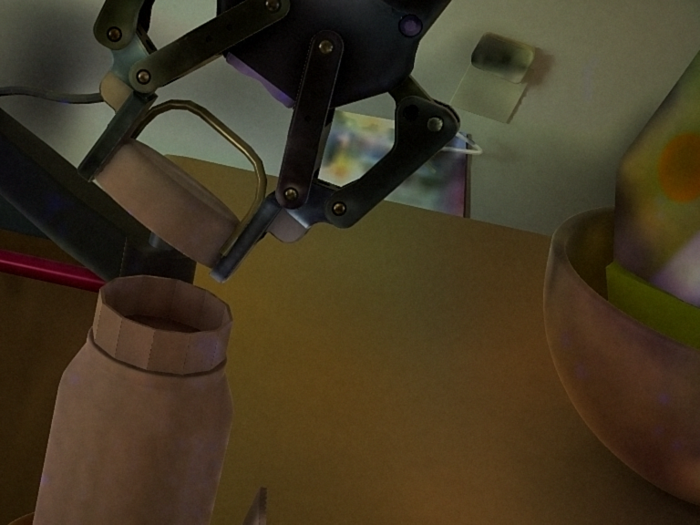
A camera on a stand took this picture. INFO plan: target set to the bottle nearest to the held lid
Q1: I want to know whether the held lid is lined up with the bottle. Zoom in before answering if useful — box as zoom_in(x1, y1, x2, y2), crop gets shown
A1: zoom_in(20, 40, 360, 380)
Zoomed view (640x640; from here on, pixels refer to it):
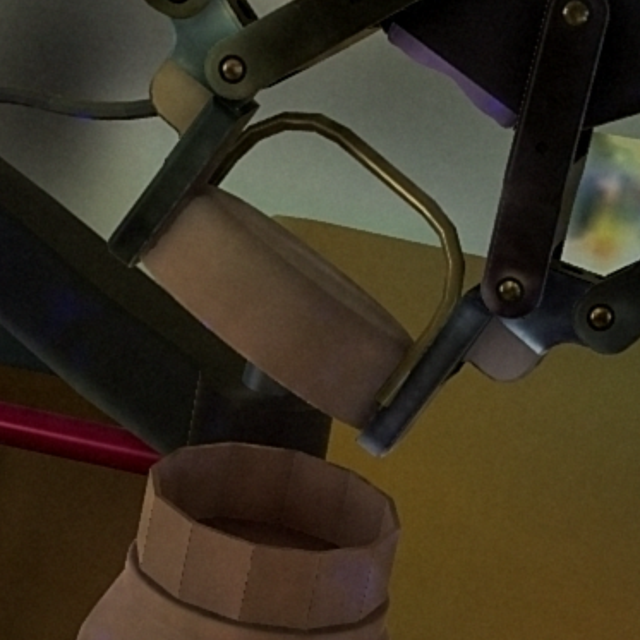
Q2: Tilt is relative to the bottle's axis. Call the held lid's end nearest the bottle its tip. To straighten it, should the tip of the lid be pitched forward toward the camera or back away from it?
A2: The tip should be pitched back away from the camera.
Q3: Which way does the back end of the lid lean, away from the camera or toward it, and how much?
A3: Away from the camera, 14 degrees.
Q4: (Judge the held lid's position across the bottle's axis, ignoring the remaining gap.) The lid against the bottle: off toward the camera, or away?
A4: toward the camera
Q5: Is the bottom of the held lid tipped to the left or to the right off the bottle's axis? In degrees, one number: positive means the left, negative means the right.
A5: 26
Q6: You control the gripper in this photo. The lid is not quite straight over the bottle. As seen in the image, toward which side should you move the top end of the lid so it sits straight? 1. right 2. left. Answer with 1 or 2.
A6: 2
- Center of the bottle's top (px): [275, 496]
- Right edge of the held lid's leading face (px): [370, 430]
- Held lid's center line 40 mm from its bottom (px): [374, 186]
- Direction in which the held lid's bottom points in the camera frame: [-0.62, 0.78, 0.09]
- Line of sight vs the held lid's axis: 83 degrees
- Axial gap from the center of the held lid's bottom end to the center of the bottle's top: 0.0342 m
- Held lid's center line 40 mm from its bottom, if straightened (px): [290, 159]
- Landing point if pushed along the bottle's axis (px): [223, 492]
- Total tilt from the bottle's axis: 29 degrees
